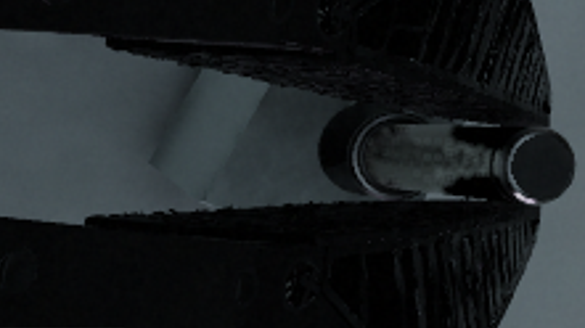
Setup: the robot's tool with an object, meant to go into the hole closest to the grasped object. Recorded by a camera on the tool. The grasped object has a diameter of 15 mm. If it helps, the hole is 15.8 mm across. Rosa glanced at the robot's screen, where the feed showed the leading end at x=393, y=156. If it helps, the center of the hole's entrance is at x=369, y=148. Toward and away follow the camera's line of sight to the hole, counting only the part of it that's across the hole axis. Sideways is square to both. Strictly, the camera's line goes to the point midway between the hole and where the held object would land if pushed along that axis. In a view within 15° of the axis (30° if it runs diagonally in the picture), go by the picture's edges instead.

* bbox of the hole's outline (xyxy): [318, 101, 418, 194]
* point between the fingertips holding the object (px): x=517, y=164
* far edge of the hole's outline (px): x=413, y=166
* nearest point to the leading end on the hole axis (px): x=373, y=149

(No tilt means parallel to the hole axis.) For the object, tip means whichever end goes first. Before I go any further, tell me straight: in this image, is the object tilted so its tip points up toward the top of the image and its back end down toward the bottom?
No

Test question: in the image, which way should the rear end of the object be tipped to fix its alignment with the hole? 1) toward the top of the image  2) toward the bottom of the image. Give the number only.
2

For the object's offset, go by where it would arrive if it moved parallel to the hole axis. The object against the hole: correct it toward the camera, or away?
toward the camera

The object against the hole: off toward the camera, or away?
away
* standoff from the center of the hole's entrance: 2 mm
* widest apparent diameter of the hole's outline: 102 px
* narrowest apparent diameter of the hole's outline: 92 px
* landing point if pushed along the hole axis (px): x=390, y=154
